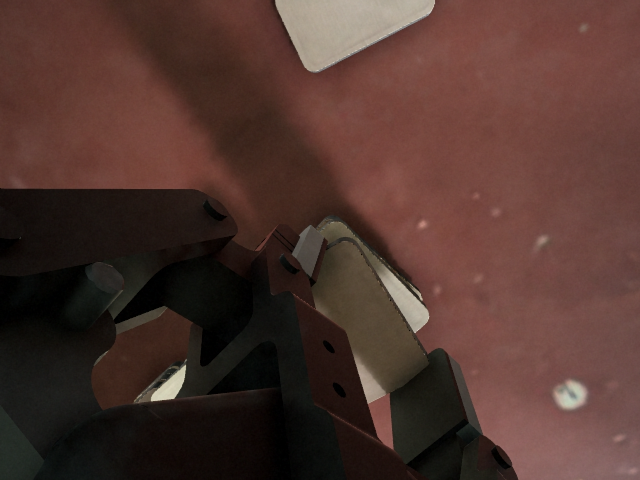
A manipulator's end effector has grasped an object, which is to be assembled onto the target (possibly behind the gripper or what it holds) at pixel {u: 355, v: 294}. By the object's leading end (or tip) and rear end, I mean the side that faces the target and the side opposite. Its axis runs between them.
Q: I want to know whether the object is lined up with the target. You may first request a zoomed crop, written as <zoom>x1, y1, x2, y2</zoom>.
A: <zoom>230, 150, 550, 470</zoom>
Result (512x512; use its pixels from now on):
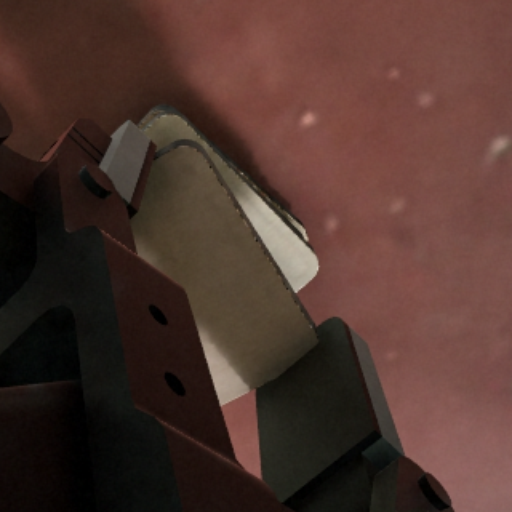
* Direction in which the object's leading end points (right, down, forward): [0.09, -0.27, 0.96]
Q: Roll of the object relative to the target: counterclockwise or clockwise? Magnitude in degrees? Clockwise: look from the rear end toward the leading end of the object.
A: Clockwise, 12.5 deg
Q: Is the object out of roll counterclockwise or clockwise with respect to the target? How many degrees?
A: Clockwise, 12.5 deg
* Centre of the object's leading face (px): (194,273)
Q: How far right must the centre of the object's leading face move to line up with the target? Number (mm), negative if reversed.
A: 0
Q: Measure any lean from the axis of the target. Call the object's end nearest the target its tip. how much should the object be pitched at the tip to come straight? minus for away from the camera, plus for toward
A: -3.4°
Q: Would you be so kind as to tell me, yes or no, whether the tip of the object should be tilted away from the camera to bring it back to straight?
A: Yes
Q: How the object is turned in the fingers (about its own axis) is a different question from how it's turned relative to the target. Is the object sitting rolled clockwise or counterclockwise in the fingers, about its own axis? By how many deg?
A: Clockwise, 14.2 deg
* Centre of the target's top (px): (200,231)
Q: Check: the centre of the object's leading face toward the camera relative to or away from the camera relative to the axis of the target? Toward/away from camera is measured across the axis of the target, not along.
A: Away
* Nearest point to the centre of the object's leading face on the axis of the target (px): (197,269)
